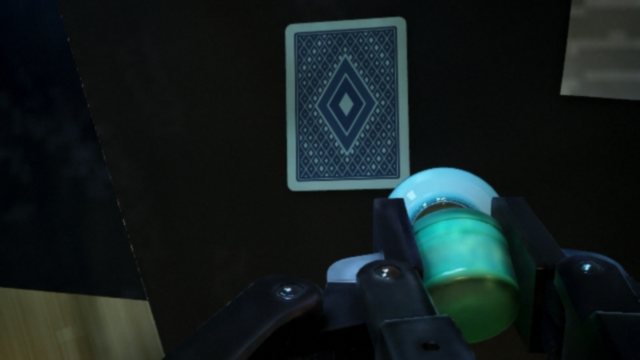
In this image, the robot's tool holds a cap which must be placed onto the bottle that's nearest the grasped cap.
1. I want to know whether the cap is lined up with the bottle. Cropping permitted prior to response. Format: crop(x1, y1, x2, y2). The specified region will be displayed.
crop(350, 140, 570, 360)
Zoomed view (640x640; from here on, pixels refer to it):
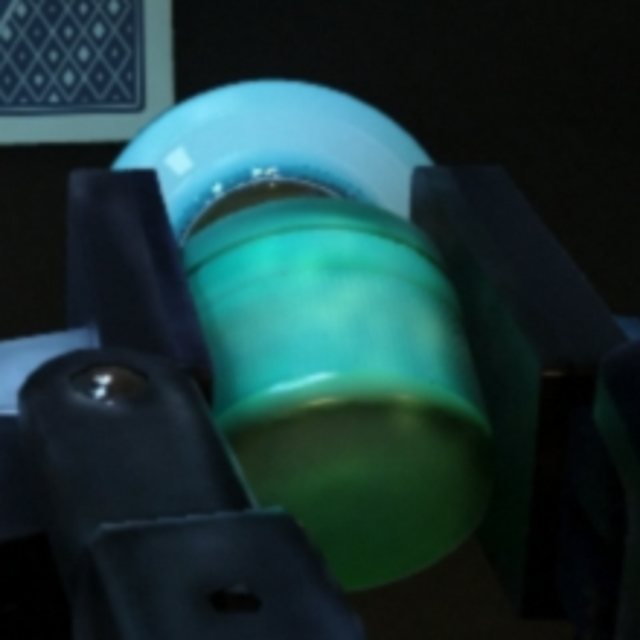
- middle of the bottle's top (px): (288, 299)
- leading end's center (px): (295, 308)
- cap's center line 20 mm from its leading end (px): (338, 497)
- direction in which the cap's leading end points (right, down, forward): [-0.01, -0.63, 0.77]
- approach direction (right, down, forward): [0.16, 0.04, 0.99]

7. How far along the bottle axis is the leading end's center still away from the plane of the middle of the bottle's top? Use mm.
Unclear when looking along the axis: probably 13 to 33 mm. A look from the side would settle it.
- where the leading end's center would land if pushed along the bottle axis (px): (290, 298)

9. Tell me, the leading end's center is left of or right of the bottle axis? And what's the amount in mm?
right, 0.2 mm

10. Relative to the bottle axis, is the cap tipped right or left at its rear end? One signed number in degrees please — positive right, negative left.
7.4

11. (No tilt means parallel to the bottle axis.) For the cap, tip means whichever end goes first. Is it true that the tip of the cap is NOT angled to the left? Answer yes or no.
no

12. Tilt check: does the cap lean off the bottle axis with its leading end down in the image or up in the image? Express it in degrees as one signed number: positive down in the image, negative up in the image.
-41.5

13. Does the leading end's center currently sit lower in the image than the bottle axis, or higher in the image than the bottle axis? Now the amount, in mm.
0.0 mm
